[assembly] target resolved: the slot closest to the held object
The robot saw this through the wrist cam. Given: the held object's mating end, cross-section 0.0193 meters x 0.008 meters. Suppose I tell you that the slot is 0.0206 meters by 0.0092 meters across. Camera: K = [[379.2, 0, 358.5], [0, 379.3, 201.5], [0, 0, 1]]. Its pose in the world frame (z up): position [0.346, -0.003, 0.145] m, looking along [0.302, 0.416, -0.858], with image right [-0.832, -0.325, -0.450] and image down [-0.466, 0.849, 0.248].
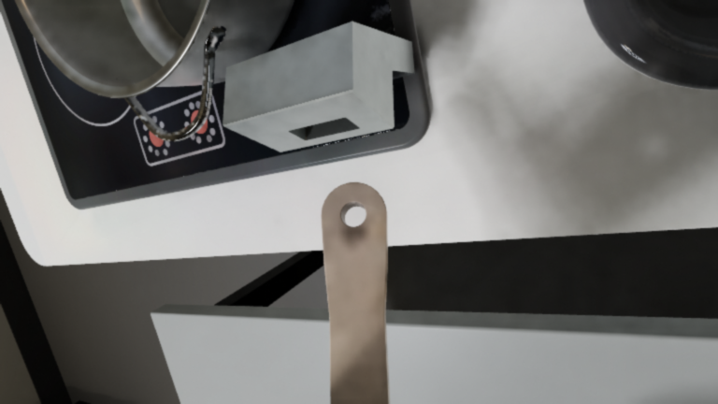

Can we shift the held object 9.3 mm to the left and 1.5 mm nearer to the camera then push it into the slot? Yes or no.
No. Roll the held object 20.7° anticlockwise, as seen from its tail end. Then make that move, and push it straight in.
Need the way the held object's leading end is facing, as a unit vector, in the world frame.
[0.54, -0.74, -0.40]
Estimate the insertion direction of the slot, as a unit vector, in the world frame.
[0.53, -0.74, -0.41]
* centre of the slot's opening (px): [323, 129]
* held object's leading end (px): [354, 185]
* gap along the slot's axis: 17.3 mm
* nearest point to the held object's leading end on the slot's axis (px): [323, 183]
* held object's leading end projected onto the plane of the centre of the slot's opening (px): [353, 131]
